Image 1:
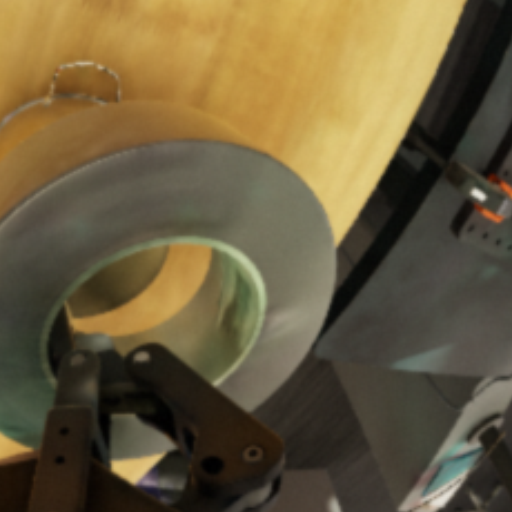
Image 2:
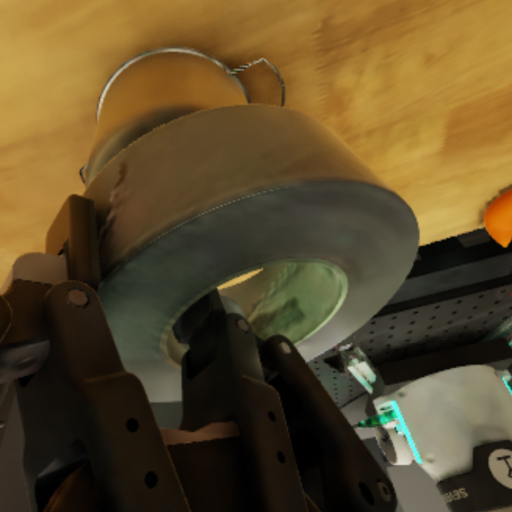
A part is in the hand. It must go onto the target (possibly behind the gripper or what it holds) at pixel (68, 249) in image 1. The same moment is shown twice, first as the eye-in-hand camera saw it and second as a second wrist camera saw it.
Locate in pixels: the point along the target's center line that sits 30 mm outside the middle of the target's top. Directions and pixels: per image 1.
[69, 295]
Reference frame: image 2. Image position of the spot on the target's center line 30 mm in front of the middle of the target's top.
[188, 243]
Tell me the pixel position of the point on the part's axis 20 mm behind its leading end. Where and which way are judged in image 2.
[236, 275]
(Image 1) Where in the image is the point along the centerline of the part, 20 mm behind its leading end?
[139, 294]
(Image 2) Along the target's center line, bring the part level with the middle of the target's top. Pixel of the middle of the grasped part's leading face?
[218, 222]
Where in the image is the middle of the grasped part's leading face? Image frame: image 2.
[222, 244]
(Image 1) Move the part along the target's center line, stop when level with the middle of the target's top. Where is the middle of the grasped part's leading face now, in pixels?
[123, 243]
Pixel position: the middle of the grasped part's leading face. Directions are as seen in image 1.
[126, 266]
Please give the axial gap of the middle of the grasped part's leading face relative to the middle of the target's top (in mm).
16
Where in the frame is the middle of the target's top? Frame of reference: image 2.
[183, 199]
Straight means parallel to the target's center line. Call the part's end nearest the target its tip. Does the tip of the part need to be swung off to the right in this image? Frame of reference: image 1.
Yes.
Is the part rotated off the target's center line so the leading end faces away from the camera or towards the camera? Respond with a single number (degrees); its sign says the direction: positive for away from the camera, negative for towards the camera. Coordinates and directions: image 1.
6
